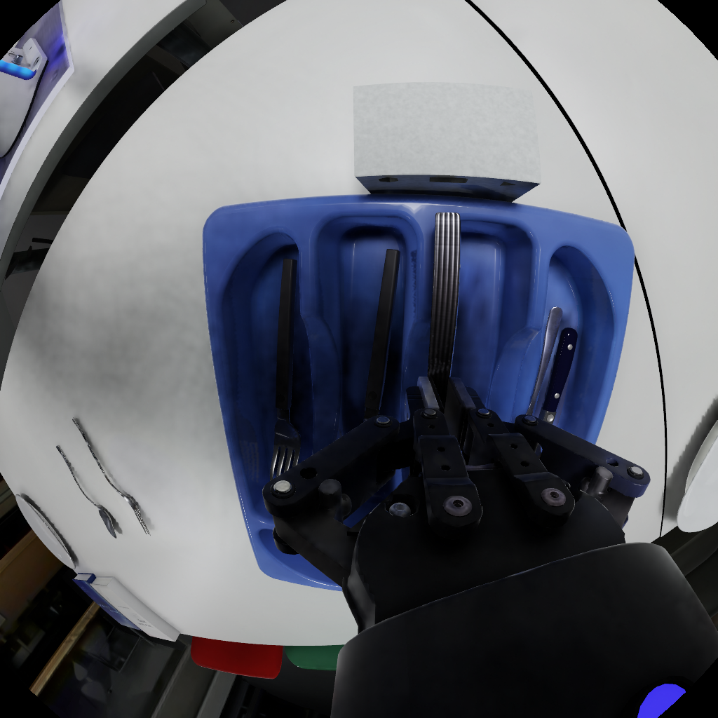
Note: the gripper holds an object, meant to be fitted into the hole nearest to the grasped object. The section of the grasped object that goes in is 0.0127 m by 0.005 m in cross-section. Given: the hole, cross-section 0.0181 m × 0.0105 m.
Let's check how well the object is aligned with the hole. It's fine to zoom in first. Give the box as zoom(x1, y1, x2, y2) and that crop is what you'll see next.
zoom(330, 160, 520, 350)
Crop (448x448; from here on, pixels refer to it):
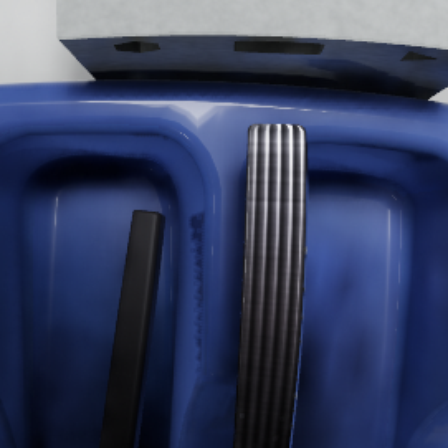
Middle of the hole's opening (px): (278, 47)
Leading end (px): (278, 125)
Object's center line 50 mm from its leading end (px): (268, 368)
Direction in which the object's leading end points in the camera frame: [0.00, -0.95, -0.33]
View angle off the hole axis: 75.9°
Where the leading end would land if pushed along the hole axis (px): (276, 45)
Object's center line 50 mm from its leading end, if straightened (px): (273, 369)
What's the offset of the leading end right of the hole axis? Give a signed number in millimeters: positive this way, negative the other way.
-0.5
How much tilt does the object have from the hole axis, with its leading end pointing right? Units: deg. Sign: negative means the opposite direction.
1.4
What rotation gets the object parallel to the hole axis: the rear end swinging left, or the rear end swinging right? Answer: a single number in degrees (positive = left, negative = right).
-1.4
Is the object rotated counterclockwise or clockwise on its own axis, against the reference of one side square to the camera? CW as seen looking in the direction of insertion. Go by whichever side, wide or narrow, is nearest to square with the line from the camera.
Counterclockwise
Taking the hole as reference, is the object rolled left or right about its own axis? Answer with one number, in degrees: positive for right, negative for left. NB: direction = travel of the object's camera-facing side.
-11.5
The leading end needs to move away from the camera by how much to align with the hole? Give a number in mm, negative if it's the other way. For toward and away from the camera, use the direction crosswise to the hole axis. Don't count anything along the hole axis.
2.0
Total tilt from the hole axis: 1.6°
